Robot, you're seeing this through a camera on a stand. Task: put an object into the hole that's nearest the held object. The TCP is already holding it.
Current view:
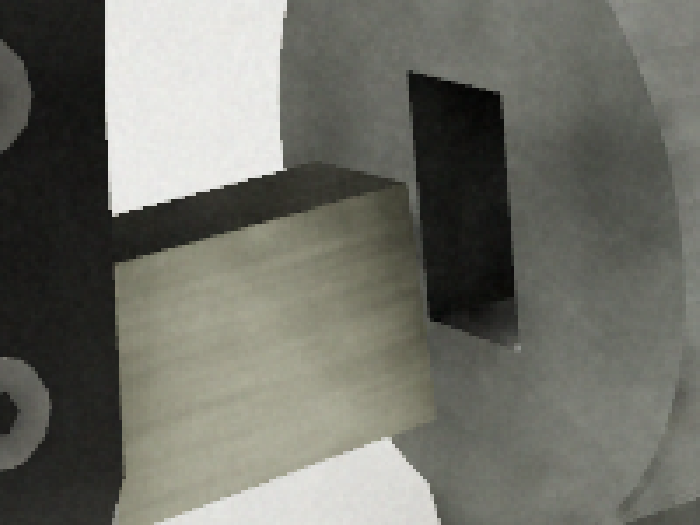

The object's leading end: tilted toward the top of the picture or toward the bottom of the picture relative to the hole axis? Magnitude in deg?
3 degrees up

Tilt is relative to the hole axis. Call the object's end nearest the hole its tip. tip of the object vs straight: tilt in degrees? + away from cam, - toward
+3°

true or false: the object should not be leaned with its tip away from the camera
true

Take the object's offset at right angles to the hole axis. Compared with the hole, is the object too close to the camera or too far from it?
Too far

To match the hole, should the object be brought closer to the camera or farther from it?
Closer
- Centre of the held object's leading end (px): (381, 290)
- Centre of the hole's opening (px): (463, 211)
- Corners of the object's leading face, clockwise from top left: (321, 159), (410, 181), (439, 419), (354, 389)
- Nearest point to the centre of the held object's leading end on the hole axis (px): (376, 231)
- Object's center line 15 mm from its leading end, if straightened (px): (186, 337)
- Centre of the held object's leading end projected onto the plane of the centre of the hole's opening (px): (467, 269)
